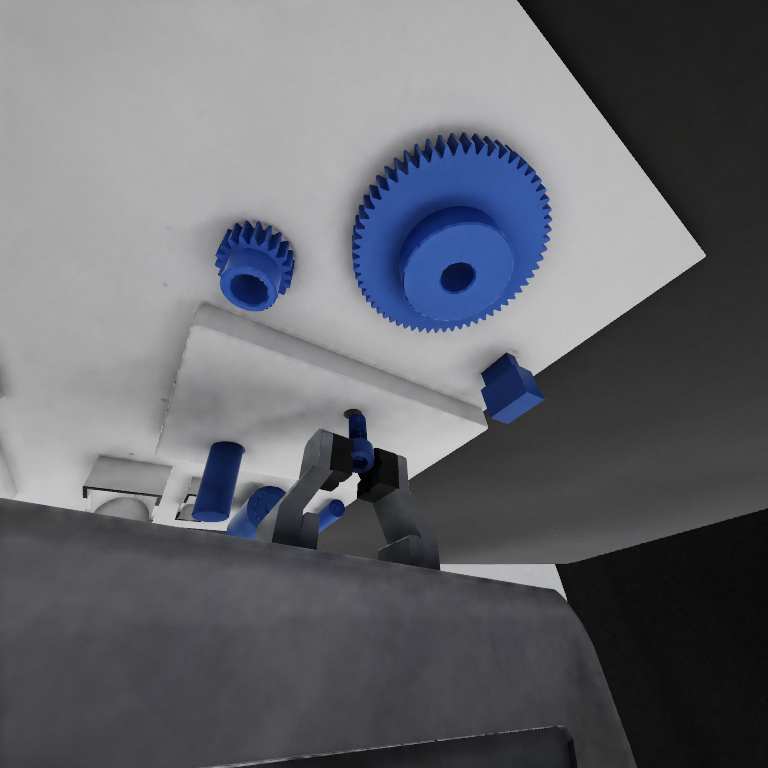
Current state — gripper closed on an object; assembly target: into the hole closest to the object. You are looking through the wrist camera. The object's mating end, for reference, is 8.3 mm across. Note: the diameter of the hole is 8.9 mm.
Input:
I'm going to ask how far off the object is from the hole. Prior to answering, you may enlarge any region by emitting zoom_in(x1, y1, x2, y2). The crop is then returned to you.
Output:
zoom_in(320, 390, 430, 500)
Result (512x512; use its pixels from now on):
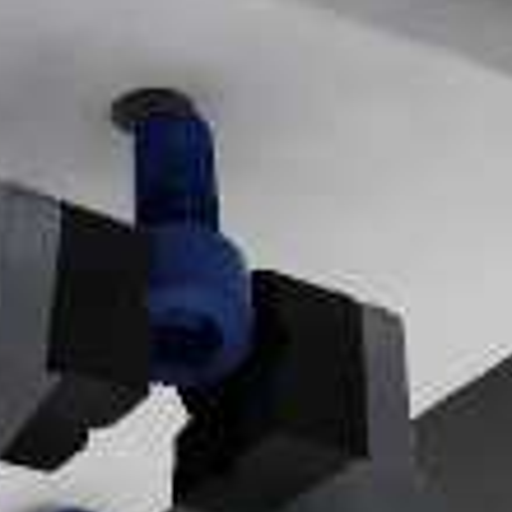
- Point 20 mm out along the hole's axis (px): (158, 283)
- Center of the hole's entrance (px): (153, 113)
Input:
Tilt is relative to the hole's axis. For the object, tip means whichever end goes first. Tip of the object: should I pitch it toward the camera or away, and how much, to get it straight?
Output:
Toward, 18.1°
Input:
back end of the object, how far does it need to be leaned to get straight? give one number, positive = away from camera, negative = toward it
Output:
+18.1°
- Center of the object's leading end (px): (172, 137)
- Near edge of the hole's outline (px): (152, 88)
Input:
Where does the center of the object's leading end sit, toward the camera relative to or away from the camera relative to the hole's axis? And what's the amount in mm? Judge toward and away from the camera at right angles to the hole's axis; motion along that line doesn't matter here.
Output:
0.1 mm toward
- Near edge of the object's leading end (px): (171, 105)
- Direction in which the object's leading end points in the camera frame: [-0.09, -0.53, 0.84]
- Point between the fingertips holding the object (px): (171, 262)
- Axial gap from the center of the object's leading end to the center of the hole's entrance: 3.3 mm
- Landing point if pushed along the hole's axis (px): (171, 111)
